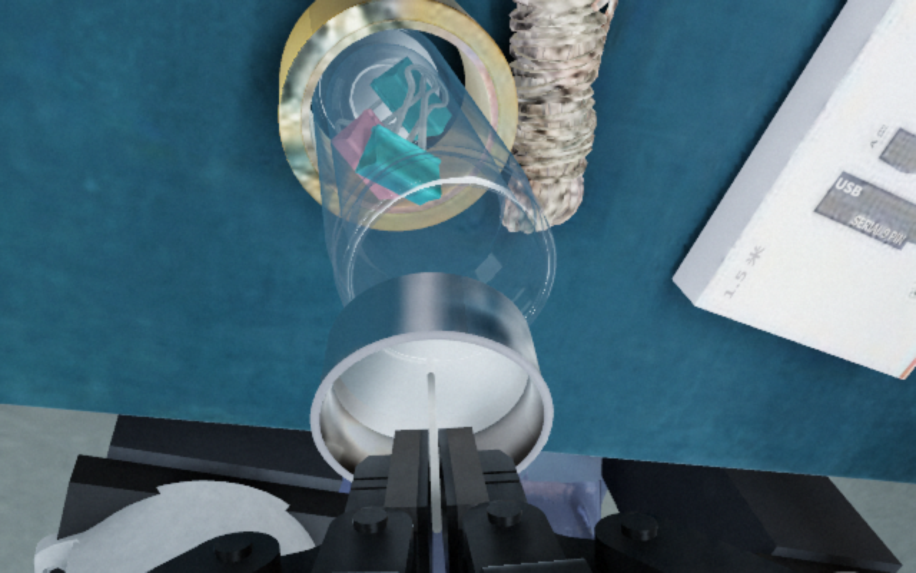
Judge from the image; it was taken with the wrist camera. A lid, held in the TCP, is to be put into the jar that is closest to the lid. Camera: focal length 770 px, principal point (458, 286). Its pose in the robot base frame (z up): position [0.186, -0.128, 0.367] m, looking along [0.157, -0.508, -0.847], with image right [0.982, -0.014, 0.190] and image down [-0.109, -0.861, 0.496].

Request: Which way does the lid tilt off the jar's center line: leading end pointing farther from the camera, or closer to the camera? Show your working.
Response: Leading end at (430, 354)
30 mm back along its center line: (434, 456)
If it were straight, that would be at (454, 441)
The difference has a component of 9.2 px farther from the camera
At about 3.74 px/mm, that's 9.2 / 3.74 = 2.5 mm
Its back end leans asin(2.5 / 30) = 5° that way, so its leading end points closer to the camera
Answer: Closer
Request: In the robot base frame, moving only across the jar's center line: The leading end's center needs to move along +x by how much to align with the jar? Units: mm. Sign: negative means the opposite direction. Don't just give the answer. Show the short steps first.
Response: Move right ≈ 11.1 mm, along [0.97, 0.24, 0.00]
Move farther from the camera ≈ 5.2 mm, along [0.24, -0.97, 0.00]
x: 11.1 × 0.97 + 5.2 × 0.24 = 12.0 mm
Answer: +12.0
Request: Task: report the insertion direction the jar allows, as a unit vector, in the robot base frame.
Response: [0.00, 0.00, -1.00]
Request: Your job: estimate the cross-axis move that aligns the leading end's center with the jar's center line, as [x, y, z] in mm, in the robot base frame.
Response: [12.0, -2.4, 0.0]
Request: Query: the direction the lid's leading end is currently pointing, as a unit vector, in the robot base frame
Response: [0.14, 0.12, -0.98]
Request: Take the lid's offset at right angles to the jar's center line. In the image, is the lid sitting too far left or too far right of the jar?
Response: Left
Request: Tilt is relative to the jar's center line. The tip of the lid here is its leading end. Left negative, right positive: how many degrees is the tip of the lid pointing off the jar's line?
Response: 9°
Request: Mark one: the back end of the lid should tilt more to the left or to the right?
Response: right
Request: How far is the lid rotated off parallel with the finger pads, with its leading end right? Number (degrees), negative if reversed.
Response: 0
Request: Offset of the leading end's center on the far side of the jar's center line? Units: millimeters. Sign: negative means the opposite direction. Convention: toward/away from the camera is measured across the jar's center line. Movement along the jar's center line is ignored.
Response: -5.2
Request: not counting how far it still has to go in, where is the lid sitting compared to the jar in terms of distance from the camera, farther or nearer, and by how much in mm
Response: nearer, 5.2 mm
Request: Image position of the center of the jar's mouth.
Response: (451, 277)
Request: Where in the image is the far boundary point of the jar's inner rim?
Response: (474, 353)
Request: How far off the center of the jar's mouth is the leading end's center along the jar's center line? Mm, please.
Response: 38.3 mm
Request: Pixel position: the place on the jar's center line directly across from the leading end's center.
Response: (480, 357)
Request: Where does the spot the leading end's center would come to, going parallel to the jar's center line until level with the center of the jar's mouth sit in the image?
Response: (407, 274)
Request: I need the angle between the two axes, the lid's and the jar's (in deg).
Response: 10 degrees
